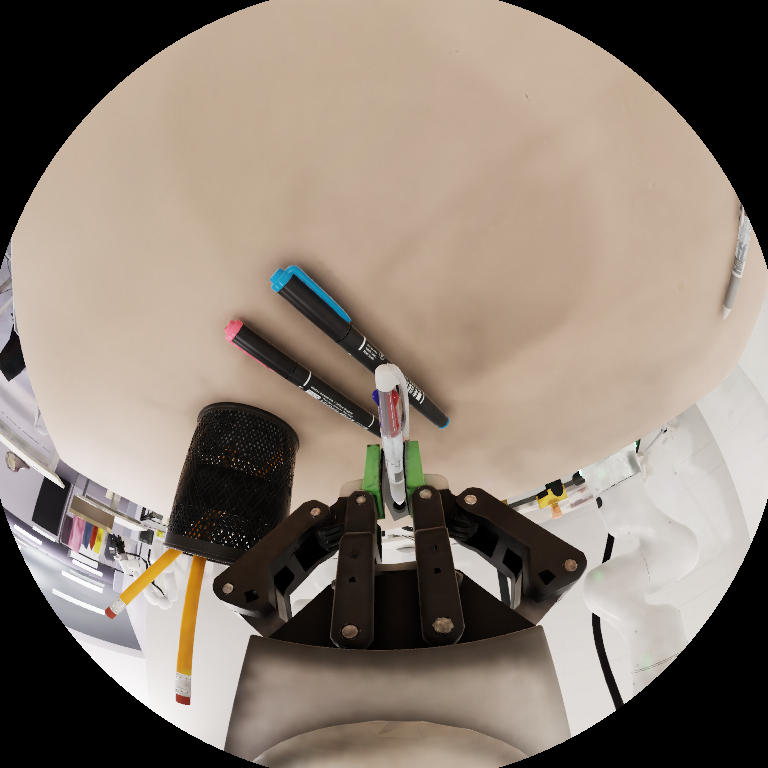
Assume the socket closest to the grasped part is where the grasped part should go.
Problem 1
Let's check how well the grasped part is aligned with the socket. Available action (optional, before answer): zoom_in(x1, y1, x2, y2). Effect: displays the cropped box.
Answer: zoom_in(350, 470, 450, 570)
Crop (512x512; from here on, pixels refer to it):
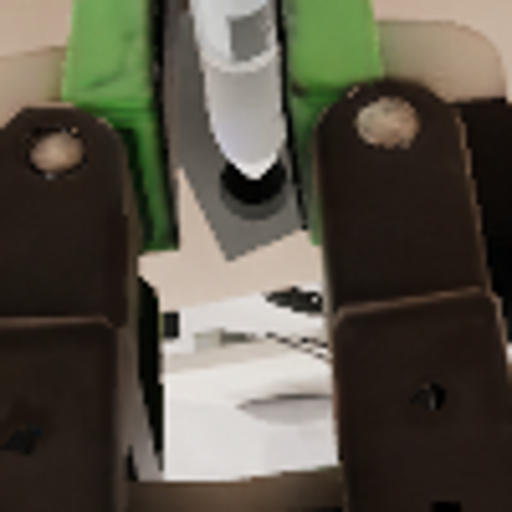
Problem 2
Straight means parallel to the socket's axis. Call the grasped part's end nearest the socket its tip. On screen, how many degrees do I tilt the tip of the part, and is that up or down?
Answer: 26°, up
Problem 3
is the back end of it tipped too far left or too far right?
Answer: left
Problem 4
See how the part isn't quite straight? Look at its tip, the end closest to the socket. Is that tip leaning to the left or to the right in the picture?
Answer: Right
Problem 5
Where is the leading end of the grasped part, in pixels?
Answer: (255, 168)
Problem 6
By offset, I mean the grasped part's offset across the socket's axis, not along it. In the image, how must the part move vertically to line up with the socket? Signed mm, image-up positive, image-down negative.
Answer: -3.2 mm
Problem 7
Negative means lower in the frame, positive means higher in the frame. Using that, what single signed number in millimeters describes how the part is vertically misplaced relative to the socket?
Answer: +3.2 mm
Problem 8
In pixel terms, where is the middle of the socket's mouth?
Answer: (254, 186)
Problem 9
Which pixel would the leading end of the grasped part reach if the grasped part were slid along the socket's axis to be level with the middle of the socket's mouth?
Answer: (255, 166)
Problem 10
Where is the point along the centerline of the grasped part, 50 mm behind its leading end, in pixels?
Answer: (239, 36)
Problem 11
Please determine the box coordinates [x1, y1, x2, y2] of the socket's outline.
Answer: [219, 151, 290, 220]
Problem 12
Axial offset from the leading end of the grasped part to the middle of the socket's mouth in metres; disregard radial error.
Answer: Unclear from nearly end-on: about 0.0000 to 0.0140 m. A look from the side would settle it.
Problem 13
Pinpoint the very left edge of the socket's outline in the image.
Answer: (218, 186)
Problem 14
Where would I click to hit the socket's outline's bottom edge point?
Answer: (254, 221)
